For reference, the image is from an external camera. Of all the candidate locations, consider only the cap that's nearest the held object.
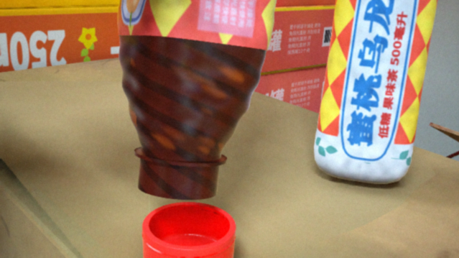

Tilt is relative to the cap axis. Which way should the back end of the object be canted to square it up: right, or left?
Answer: It should be canted left.

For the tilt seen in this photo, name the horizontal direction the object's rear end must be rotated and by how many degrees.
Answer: Left, 4°

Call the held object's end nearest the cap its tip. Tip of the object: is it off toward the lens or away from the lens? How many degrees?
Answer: Toward the lens, 13°

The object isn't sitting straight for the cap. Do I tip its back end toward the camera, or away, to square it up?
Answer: Toward

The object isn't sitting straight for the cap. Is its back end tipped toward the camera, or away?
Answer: Away

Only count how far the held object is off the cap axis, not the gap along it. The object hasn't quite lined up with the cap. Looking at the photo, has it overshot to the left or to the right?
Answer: It has overshot to the left.

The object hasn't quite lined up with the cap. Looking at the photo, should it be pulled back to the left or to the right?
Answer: It should be pulled back to the right.

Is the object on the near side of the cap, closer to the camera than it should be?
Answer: No
